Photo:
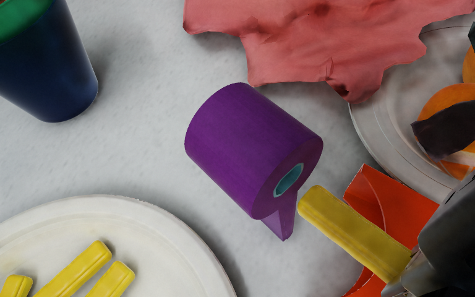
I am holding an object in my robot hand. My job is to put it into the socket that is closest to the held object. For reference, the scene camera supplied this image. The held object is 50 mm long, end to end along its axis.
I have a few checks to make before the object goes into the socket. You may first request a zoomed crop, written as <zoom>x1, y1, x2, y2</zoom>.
<zoom>260, 97, 460, 297</zoom>
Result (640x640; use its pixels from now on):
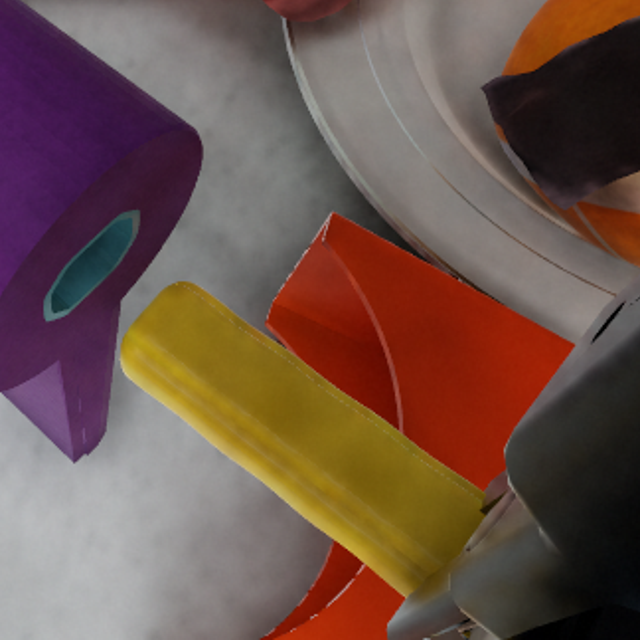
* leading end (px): [144, 317]
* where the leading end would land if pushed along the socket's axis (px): [93, 273]
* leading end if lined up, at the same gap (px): [144, 310]
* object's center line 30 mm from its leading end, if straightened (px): [365, 506]
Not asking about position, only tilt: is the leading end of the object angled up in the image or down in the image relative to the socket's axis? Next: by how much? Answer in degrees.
down, 3°
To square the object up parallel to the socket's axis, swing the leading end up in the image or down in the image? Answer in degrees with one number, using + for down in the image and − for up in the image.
-3
